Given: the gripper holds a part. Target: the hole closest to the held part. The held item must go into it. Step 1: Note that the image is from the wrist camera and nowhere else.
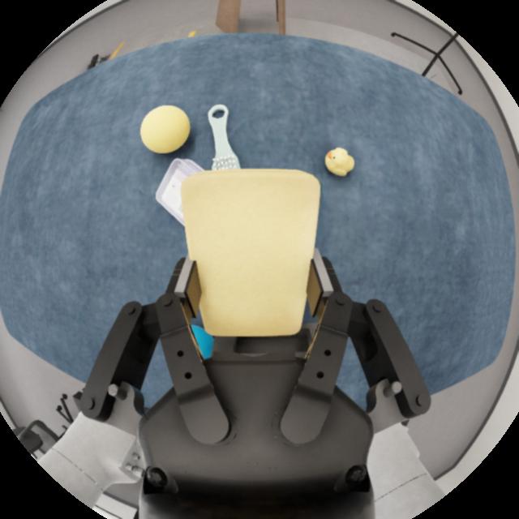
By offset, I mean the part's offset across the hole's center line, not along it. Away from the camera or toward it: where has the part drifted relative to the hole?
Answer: Toward it
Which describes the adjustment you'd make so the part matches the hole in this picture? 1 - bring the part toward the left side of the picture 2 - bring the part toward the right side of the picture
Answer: 2
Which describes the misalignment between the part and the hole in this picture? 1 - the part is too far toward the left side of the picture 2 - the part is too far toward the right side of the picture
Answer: 1
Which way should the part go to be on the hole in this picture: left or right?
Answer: right
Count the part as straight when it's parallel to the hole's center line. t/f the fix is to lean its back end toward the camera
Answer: false
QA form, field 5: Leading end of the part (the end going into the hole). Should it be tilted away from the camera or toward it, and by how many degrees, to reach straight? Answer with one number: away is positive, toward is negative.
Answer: -3°
